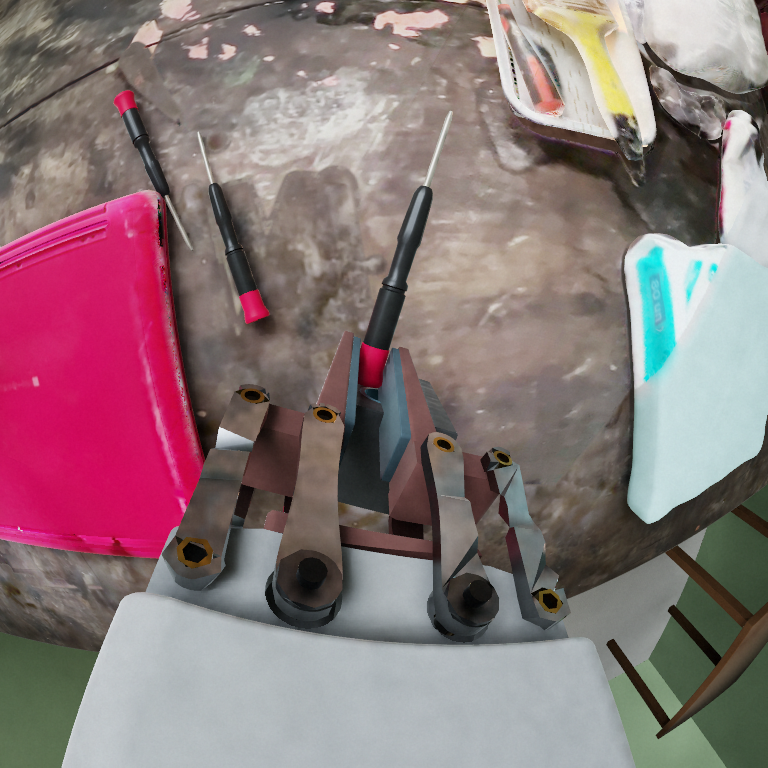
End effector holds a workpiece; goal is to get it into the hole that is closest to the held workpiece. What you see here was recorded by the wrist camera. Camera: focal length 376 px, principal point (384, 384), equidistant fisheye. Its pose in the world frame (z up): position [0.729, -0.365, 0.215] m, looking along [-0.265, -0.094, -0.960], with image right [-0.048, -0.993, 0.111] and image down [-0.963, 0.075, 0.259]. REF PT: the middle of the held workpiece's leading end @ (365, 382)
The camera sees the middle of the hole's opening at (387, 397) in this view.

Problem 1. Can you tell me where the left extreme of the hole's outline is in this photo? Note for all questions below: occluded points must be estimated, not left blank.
(364, 390)

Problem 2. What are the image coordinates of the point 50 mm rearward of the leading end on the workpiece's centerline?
(401, 265)

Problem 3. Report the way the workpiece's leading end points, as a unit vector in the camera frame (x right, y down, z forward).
[-0.29, 0.93, 0.23]

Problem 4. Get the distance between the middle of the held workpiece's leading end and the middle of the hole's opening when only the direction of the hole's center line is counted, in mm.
3.7 mm

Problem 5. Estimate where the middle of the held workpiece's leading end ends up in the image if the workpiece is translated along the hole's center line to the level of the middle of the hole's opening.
(362, 390)

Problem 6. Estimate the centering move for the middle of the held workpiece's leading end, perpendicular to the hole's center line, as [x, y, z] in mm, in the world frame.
[-3.5, -10.0, 1.4]

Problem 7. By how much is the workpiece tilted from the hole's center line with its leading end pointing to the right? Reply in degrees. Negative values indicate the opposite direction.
-0.6

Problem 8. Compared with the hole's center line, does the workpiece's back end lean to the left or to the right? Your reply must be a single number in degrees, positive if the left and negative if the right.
-0.6

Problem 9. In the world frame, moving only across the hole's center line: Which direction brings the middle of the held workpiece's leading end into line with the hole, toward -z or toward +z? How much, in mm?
+z, 1.4 mm

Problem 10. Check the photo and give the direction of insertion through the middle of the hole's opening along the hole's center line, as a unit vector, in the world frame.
[-0.94, 0.33, 0.00]

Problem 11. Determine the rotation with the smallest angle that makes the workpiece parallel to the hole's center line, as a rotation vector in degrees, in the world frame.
[0, 1, 0]
